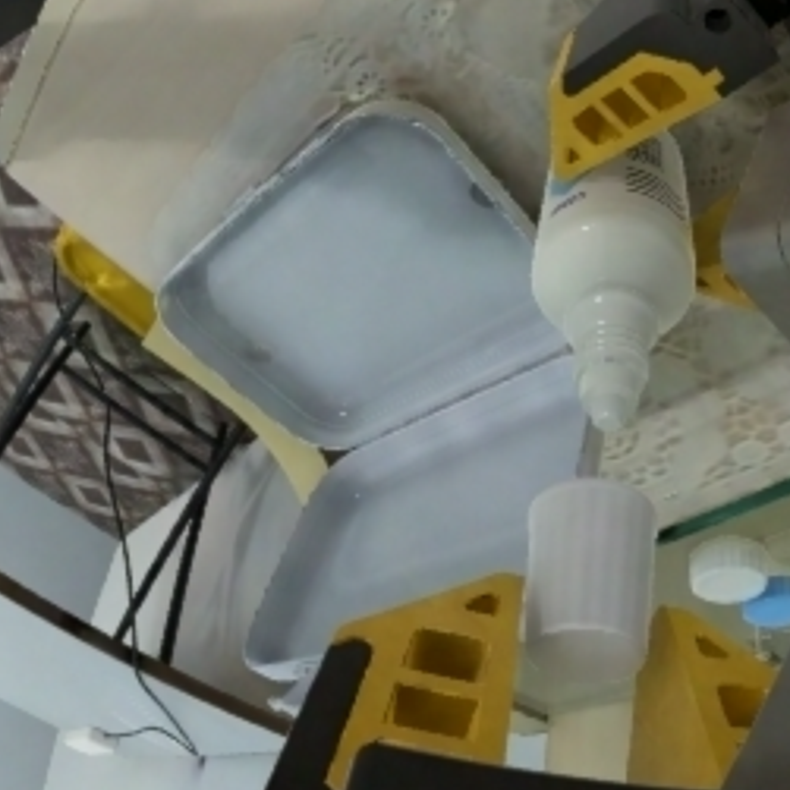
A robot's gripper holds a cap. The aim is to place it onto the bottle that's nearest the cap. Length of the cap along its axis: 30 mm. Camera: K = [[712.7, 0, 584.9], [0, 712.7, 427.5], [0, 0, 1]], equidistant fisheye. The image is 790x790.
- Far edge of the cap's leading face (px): x=591, y=559
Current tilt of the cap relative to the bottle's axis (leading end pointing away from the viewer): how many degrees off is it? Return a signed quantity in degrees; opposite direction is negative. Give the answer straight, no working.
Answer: +6
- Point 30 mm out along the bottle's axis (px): x=603, y=541
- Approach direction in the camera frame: [0.06, -0.75, 0.66]
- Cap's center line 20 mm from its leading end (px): x=588, y=608
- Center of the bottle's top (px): x=608, y=424
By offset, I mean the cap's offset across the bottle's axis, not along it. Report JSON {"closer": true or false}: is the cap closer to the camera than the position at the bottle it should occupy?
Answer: {"closer": true}
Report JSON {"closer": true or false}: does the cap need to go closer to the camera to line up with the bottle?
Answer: {"closer": false}
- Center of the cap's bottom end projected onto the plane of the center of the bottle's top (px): x=599, y=412
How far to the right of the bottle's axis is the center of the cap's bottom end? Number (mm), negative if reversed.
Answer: -2.1
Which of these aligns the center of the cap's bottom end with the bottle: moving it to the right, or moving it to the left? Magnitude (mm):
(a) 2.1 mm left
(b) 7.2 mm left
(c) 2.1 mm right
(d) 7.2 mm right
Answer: c
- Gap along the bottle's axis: 27.6 mm
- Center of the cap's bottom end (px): x=593, y=520
